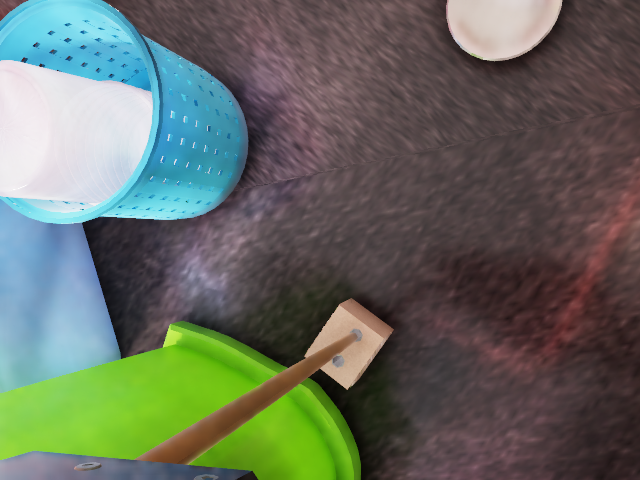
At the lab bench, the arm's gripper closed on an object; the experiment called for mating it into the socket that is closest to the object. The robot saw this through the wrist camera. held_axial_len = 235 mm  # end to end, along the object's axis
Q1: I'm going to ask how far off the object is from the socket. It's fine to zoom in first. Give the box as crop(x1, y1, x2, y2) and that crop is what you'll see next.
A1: crop(300, 270, 400, 370)
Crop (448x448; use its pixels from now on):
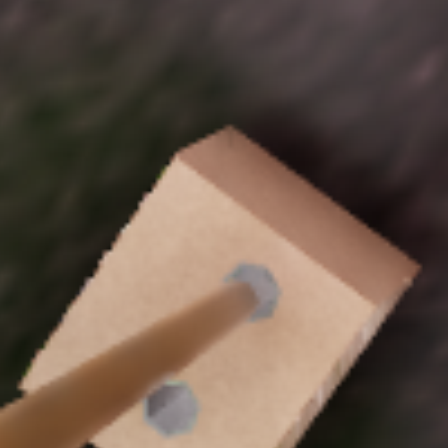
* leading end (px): (237, 300)
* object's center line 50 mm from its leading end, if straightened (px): (99, 401)
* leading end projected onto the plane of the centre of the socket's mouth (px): (238, 299)

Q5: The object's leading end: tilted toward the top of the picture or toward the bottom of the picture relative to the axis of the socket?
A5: down

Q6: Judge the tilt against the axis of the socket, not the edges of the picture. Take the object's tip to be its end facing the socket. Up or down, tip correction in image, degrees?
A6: Up 3°
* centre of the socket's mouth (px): (250, 292)

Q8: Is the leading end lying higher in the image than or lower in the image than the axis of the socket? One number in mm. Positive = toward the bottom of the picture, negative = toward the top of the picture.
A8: 0.8
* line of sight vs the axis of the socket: 17°

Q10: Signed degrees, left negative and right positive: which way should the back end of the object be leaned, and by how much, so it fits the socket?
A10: -2°

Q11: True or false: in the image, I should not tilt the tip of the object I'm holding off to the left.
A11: True
